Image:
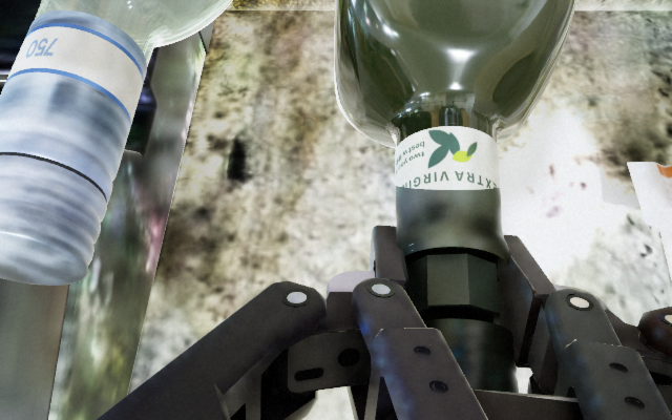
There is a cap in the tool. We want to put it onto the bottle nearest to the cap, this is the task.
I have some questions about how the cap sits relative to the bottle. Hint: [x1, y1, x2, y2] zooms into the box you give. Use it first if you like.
[390, 250, 560, 420]
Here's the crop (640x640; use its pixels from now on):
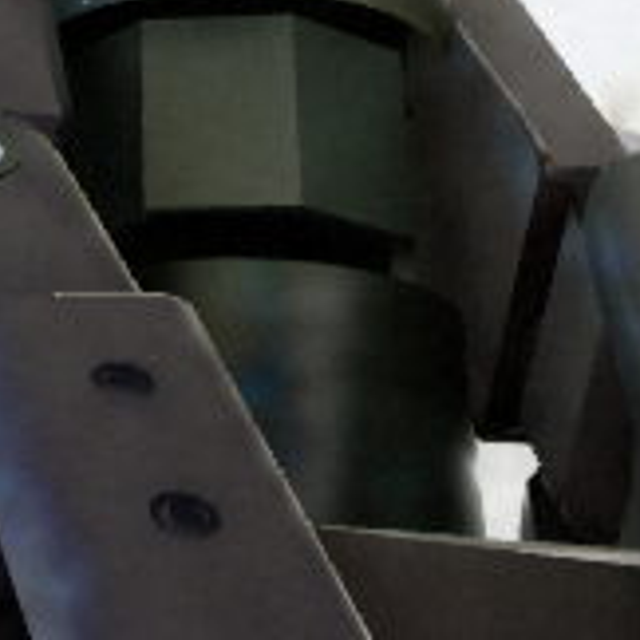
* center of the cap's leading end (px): (233, 328)
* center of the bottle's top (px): (233, 266)
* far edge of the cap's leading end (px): (235, 387)
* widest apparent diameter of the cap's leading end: 459 px
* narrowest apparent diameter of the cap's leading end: 129 px
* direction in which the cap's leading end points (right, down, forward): [0.06, -0.88, 0.48]
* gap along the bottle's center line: 0.0034 m
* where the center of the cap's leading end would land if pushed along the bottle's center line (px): (231, 280)
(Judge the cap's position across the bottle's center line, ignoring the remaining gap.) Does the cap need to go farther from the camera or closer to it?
Closer to the camera, by 3.1 mm.
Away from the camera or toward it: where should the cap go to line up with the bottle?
Toward it
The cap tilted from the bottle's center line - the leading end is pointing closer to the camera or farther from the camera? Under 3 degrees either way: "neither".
neither
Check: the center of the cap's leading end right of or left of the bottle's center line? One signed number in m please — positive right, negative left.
-0.0002
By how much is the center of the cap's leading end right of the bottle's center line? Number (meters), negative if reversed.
-0.0002
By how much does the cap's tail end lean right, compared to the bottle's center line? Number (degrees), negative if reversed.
0
